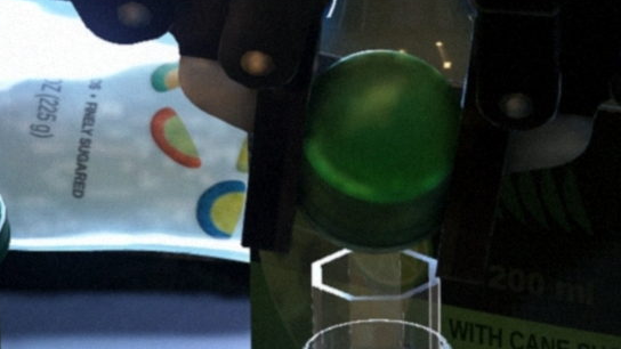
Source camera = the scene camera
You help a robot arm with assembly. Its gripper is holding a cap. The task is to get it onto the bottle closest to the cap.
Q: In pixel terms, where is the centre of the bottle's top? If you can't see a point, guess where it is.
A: [375, 273]
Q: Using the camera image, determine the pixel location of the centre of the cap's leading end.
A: [374, 177]
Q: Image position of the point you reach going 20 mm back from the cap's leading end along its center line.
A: [382, 122]
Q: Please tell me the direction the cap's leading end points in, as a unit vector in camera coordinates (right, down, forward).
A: [-0.06, 0.39, 0.92]
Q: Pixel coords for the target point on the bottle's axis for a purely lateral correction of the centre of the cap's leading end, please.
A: [373, 178]
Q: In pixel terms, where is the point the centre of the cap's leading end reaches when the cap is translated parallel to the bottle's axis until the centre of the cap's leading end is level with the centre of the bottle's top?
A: [376, 273]
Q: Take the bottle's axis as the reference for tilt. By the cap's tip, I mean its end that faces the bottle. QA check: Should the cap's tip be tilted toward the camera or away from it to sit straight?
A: The tip should be tilted 42° toward the camera.
